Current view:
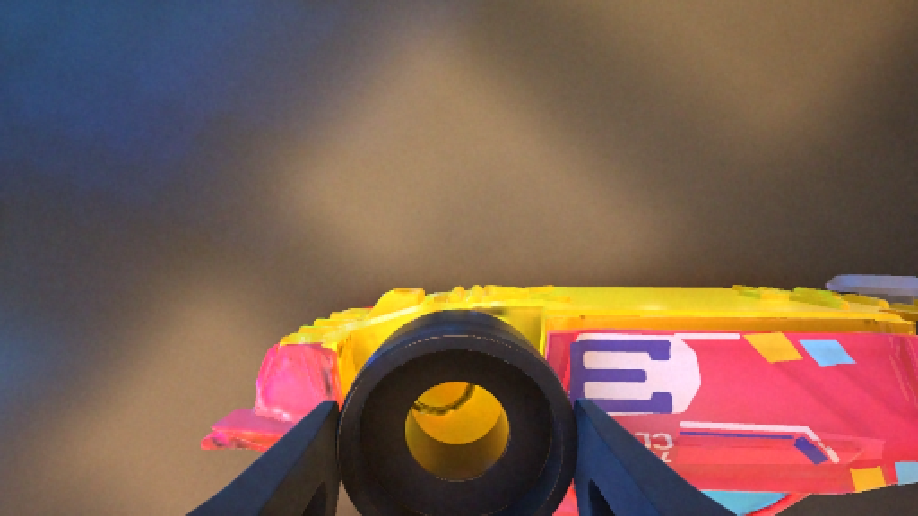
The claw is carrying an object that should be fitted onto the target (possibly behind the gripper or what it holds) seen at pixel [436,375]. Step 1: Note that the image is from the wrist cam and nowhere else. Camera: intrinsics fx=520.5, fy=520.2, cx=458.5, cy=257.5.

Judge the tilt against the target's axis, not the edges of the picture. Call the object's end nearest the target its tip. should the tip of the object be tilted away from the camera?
yes
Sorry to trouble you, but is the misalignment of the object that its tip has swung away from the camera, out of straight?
No
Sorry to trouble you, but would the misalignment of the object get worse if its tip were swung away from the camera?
No
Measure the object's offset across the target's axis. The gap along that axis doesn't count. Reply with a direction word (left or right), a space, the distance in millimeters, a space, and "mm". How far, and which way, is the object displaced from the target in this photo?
right 6.5 mm
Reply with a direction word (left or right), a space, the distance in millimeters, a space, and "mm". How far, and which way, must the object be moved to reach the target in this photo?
left 6.5 mm
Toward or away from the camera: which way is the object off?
Away from the camera
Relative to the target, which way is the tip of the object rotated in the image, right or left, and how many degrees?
Left, 5.7 degrees
